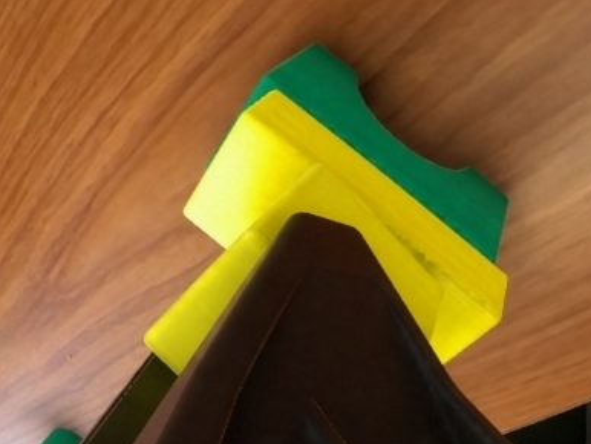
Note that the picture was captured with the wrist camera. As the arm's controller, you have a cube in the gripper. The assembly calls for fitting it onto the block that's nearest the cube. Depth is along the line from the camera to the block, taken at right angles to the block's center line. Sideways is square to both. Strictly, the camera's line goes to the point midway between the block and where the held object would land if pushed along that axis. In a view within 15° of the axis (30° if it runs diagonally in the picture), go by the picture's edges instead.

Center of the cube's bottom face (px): (329, 273)
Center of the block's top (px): (332, 265)
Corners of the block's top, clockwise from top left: (241, 109), (504, 321), (408, 394), (178, 214)
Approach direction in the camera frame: [0.35, -0.50, 0.79]
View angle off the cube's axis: 34 degrees
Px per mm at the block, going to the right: 5.3
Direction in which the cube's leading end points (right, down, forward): [0.32, -0.42, 0.85]
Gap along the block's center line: 8.4 mm
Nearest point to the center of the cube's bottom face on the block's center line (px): (317, 290)
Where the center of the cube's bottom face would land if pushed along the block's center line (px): (344, 249)
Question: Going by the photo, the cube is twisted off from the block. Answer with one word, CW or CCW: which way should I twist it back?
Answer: CCW
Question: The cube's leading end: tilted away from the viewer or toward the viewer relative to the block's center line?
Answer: Away
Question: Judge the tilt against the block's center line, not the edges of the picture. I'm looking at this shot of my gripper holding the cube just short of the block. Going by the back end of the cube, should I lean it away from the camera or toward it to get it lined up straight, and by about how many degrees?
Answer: Away from the camera, 6°
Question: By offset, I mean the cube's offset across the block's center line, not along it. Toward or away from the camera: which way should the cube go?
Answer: Away from the camera
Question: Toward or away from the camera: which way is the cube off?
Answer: Toward the camera
